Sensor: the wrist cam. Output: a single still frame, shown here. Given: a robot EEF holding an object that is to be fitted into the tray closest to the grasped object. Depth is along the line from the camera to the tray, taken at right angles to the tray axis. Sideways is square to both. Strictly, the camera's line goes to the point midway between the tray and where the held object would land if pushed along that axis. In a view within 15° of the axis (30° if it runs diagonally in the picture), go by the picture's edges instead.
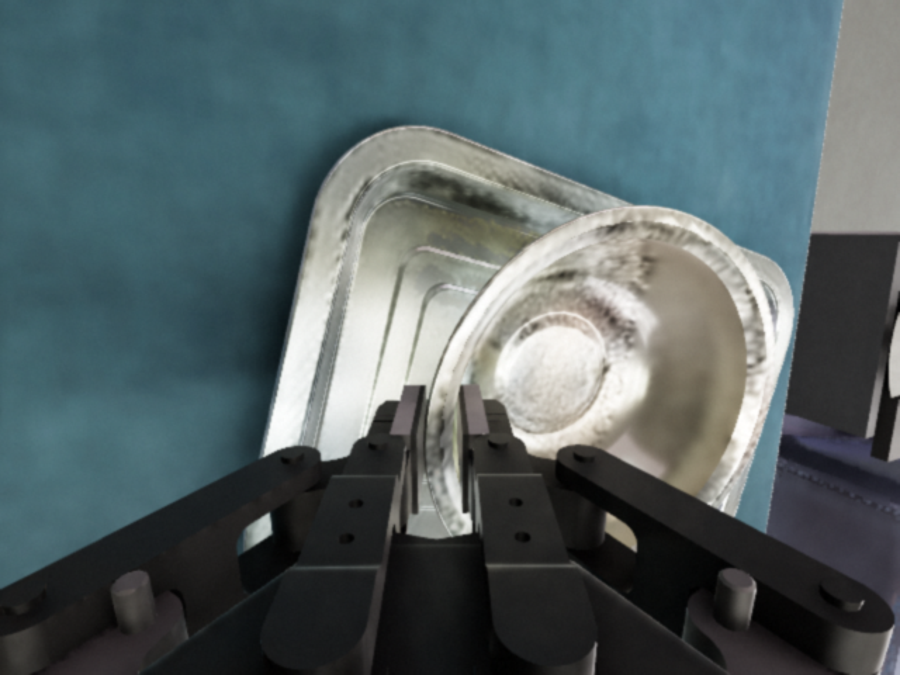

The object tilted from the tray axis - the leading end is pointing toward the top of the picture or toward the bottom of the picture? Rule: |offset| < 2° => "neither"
Up

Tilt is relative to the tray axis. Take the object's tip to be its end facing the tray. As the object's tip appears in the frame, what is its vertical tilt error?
Tip tilted up

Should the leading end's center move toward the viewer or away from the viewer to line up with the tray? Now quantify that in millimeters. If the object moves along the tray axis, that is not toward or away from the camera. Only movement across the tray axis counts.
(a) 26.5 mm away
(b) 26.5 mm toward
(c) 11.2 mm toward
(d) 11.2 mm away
a

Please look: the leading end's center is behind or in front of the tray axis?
In front

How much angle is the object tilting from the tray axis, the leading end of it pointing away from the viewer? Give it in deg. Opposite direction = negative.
2

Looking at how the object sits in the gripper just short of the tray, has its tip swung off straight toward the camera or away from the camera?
Its tip has swung 2° away from the camera.

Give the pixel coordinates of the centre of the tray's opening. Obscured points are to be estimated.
(578, 417)

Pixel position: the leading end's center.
(551, 374)

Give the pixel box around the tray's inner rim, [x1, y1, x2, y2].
[266, 140, 791, 600]

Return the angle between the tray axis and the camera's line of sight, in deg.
43°

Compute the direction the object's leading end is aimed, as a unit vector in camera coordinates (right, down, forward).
[-0.33, -0.25, 0.91]

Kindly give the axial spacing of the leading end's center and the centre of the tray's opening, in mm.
4.9 mm

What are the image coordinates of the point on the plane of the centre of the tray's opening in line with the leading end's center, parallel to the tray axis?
(544, 371)

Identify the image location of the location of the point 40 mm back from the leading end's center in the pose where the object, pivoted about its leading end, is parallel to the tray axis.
(622, 405)
